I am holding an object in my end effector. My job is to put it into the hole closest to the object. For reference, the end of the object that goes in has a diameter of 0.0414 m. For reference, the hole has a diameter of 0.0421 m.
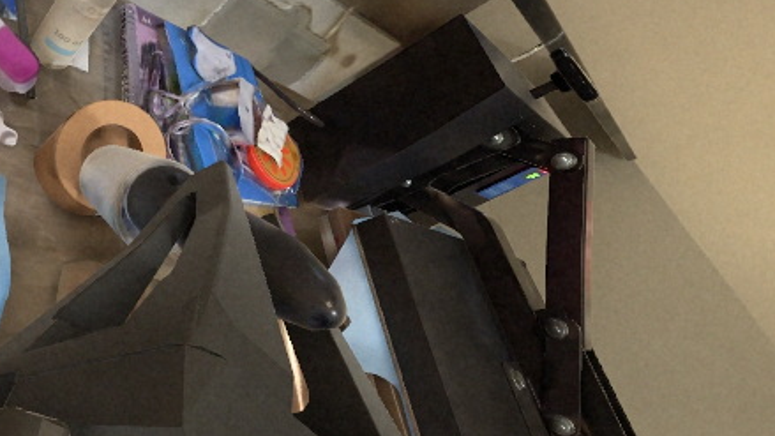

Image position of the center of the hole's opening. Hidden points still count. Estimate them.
x=112, y=156
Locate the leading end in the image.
x=111, y=177
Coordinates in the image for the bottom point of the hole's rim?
x=112, y=188
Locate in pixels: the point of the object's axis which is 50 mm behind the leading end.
x=133, y=192
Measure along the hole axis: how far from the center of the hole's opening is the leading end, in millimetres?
Can't tell exactly when looking along the axis: roughly 1 to 30 mm. A side view would settle it.
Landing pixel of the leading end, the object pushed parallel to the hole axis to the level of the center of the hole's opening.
x=108, y=175
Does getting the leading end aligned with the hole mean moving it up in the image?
yes
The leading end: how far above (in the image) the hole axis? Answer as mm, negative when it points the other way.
-12.7
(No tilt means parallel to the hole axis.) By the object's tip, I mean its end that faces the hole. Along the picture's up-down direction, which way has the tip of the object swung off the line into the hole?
Upward
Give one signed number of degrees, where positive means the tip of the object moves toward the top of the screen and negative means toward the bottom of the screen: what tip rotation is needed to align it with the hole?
-4
